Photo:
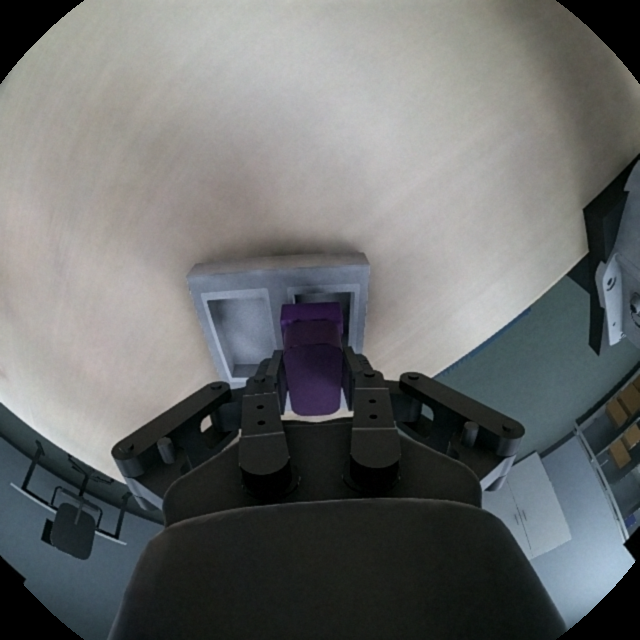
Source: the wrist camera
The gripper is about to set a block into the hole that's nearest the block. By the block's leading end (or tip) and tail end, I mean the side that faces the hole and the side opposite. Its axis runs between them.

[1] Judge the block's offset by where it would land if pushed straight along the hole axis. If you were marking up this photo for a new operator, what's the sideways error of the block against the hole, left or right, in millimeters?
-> Left, 7.6 mm

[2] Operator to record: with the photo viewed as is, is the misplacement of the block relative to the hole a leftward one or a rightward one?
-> Leftward

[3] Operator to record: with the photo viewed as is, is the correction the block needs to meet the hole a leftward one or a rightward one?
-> Rightward

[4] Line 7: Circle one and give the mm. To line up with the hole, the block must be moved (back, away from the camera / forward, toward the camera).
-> Forward, toward the camera, 2.5 mm

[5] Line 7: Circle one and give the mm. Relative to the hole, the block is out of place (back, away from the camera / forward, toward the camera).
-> Back, away from the camera, 2.5 mm

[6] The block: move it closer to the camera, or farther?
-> Closer
